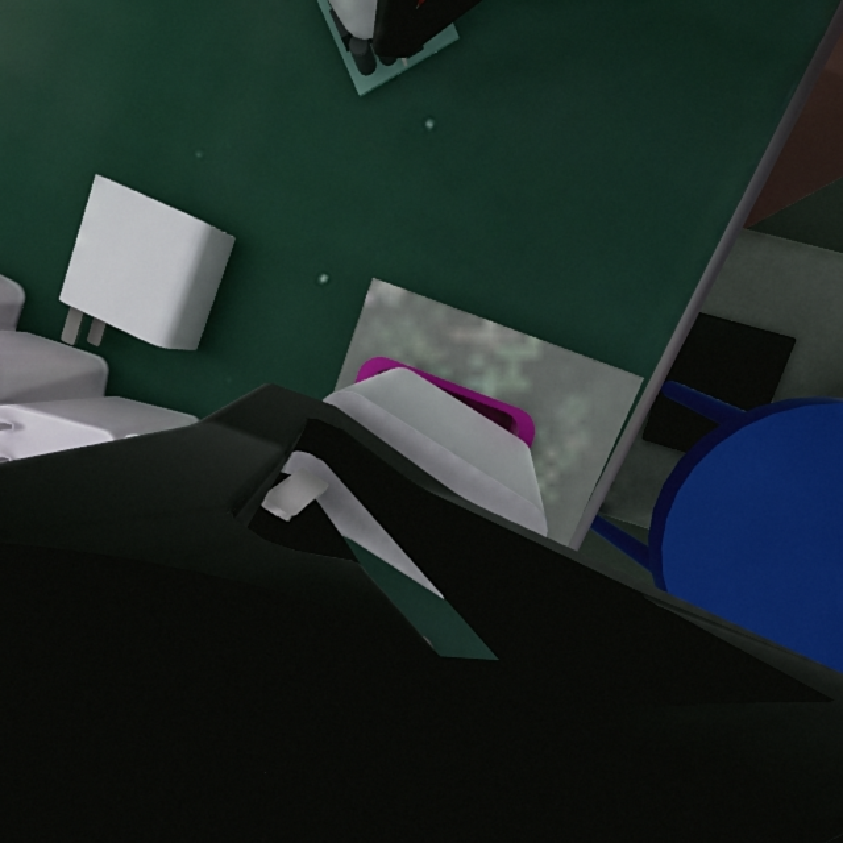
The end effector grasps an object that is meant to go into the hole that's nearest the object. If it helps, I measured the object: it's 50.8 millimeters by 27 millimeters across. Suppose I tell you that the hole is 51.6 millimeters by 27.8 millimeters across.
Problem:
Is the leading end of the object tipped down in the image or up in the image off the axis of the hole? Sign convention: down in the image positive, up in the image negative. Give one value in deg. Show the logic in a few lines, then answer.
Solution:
Leading end at (442, 442)
50 mm back along its center line: (411, 503)
If it were straight, that would be at (417, 483)
The difference has a component of 21.2 px down in the image
At about 4.98 px/mm, that's 21.2 / 4.98 = 4.3 mm
Its tail end leans asin(4.3 / 50) = 5° that way, so its leading end points up in the image
Final answer: -5
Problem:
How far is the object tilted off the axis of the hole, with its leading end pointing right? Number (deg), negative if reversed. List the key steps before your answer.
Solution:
Leading end at (442, 442)
50 mm back along its center line: (411, 503)
If it were straight, that would be at (417, 483)
The difference has a component of 6.7 px left
At about 5.05 px/mm, that's 6.7 / 5.05 = 1.3 mm
Its tail end leans asin(1.3 / 50) = 1° that way, so its leading end points right
Final answer: 1
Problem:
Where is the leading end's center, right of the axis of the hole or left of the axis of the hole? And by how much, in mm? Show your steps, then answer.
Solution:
Leading end at (442, 442), hole at (435, 429)
Gap along the axis ≈ 13.6 mm
Pushed straight in, it lands at (446, 435)
Its miss has a component of 11.1 px right
Scale that way ≈ 3.02 px/mm
Offset = 11.1 / 3.02 = 3.7 mm
Final answer: 3.7 mm right
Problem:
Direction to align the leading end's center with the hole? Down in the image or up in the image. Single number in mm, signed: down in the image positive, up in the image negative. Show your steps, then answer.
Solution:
Leading end at (442, 442), hole at (435, 429)
Gap along the axis ≈ 13.6 mm
Pushed straight in, it lands at (446, 435)
Its miss has a component of 5.5 px down in the image
Scale that way ≈ 3.0 px/mm
Offset = 5.5 / 3.0 = 1.8 mm
Final answer: -1.8
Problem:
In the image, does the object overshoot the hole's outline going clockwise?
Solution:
Yes.
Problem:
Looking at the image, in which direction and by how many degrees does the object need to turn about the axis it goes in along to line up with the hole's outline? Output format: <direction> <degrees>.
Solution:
counterclockwise 11
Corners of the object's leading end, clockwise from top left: (393, 359), (540, 451), (489, 522), (350, 433)
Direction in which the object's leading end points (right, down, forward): [0.16, -0.20, 0.97]
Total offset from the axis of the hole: 4.1 mm
